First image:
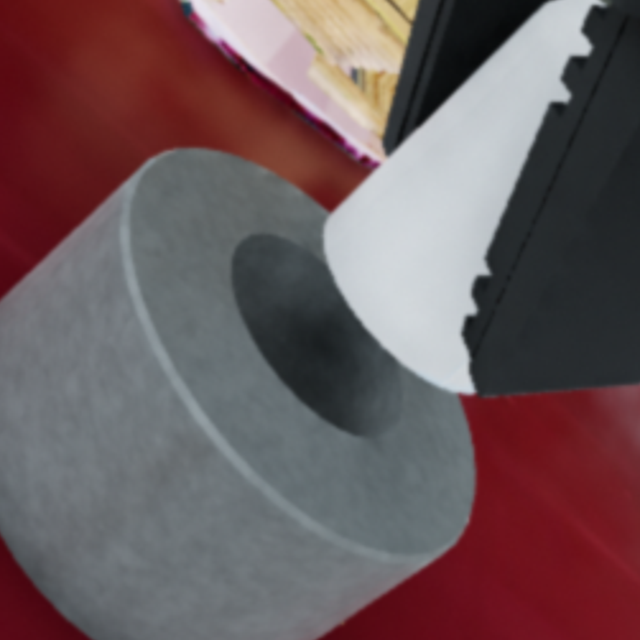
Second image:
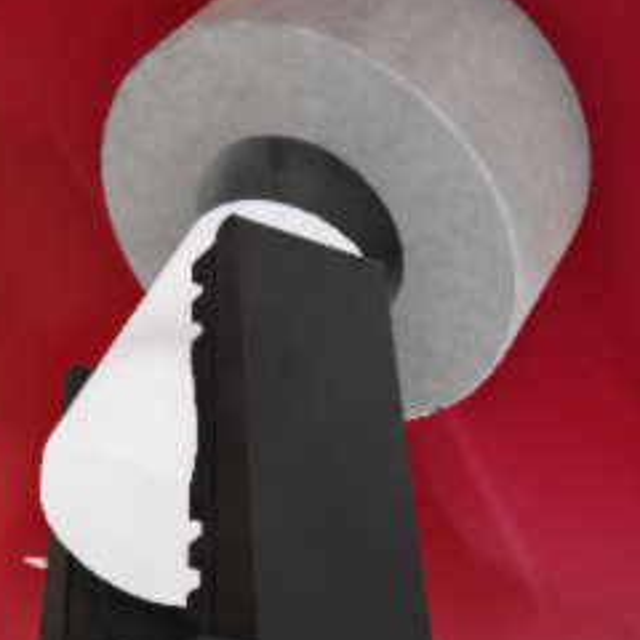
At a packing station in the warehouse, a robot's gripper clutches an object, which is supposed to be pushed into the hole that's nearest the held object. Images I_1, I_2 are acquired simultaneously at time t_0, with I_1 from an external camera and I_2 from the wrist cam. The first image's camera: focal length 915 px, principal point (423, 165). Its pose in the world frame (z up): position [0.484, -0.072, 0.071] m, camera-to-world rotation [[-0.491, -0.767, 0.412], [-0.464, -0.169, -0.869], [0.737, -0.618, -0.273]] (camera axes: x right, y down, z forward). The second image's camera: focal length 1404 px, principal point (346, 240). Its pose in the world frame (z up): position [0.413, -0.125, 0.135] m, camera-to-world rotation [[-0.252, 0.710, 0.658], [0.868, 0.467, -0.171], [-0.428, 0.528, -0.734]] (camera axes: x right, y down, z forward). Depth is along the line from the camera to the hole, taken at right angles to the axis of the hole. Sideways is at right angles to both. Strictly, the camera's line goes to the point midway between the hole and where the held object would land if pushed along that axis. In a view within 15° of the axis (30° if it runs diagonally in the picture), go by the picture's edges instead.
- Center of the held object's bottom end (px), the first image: (412, 295)
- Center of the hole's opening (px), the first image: (321, 330)
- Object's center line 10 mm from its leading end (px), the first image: (482, 230)
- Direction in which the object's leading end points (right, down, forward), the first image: [-0.66, 0.66, 0.34]
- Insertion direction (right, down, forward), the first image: [-0.74, 0.62, 0.27]
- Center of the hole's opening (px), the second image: (297, 239)
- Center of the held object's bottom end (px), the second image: (282, 292)
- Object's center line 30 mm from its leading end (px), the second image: (149, 513)
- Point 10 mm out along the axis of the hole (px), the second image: (253, 289)
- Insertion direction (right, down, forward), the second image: [0.43, -0.53, 0.73]
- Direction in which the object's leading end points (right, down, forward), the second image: [0.35, -0.60, 0.72]
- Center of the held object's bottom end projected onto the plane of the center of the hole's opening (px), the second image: (338, 225)
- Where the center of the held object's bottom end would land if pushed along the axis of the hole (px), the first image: (320, 368)

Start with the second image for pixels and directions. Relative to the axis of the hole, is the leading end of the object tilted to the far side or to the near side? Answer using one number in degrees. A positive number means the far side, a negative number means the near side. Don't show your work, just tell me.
-1

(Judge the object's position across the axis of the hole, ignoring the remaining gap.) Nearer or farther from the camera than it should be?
nearer

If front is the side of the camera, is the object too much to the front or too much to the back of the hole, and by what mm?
Too much to the front, 5.6 mm.

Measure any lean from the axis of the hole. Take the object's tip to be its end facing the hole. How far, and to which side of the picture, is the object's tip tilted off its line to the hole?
6° to the left

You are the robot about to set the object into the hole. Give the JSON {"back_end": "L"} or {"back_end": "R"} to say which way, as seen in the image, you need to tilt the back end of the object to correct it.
{"back_end": "L"}
